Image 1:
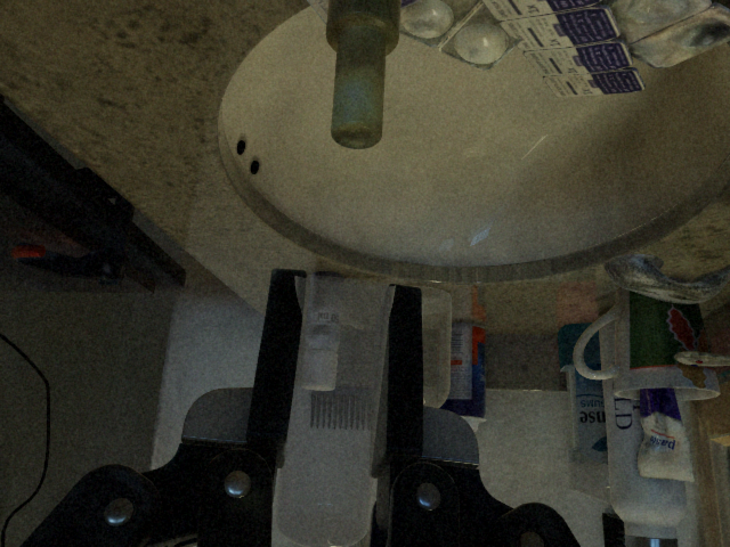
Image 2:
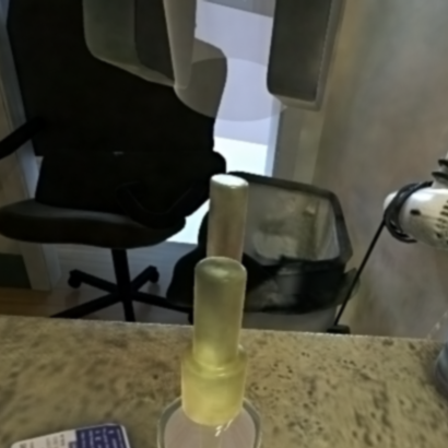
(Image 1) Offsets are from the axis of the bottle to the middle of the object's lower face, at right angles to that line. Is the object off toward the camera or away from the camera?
toward the camera

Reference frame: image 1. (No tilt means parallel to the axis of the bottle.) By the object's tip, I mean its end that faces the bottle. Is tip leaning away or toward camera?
toward

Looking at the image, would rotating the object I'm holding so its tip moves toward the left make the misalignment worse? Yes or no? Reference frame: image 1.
No
